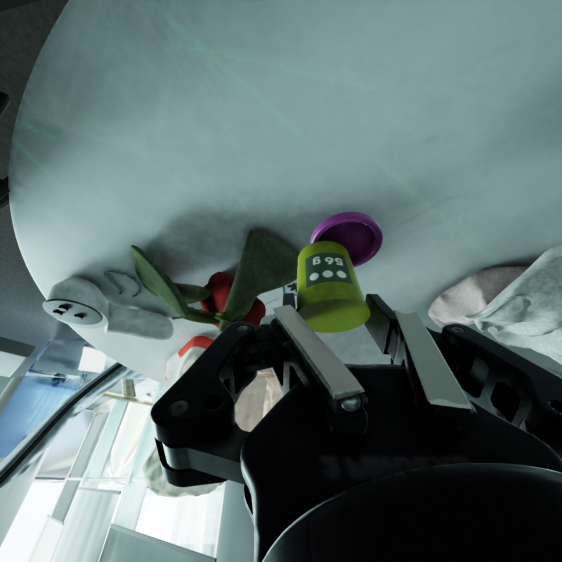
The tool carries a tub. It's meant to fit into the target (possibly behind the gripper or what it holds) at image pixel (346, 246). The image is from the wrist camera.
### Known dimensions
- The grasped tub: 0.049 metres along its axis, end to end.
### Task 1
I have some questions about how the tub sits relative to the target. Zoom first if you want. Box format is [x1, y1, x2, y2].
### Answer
[260, 200, 430, 370]
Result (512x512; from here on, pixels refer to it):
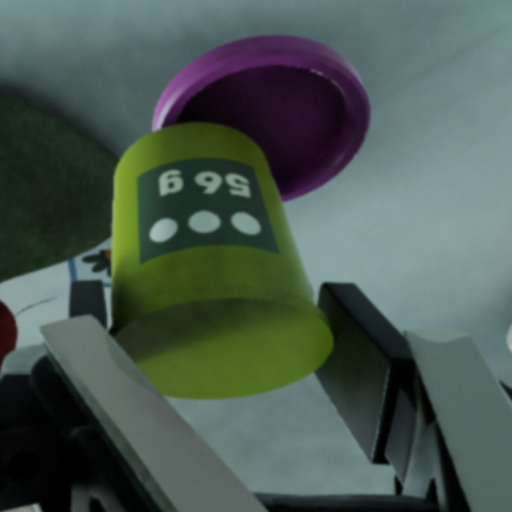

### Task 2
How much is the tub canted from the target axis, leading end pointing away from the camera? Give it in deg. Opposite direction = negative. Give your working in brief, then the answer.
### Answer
If it were straight, the tub would be seen about 46° from end-on
It's seen about 51° from end-on
Its rear end leans 51 - 46 = 5° further from the camera, so its leading end points nearer to the camera
So: -5

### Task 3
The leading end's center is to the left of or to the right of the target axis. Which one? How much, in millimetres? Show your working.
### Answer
Leading end at (189, 173), target at (260, 138)
Gap along the axis ≈ 2.4 mm
Pushed straight in, it lands at (188, 166)
Its miss has a component of 75.0 px to the left
Scale that way ≈ 4.23 px/mm
Offset = 75.0 / 4.23 = 17.7 mm
So: 17.7 mm left

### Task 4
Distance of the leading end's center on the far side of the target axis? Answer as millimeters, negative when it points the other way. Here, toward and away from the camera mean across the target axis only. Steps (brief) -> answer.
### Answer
Leading end at (189, 173), target at (260, 138)
Gap along the axis ≈ 2.4 mm
Pushed straight in, it lands at (188, 166)
Its miss has a component of 15.4 px further from the camera
Scale that way ≈ 2.93 px/mm
Offset = 15.4 / 2.93 = 5.3 mm
So: 5.3
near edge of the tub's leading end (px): (178, 121)
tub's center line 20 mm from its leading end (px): (196, 239)
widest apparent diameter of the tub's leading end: 153 px
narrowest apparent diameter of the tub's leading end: 96 px
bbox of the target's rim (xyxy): [170, 66, 353, 199]
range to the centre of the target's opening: 18.8 cm
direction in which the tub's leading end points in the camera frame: [0.01, -0.82, 0.57]
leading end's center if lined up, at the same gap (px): (261, 145)
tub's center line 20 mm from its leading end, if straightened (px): (195, 235)
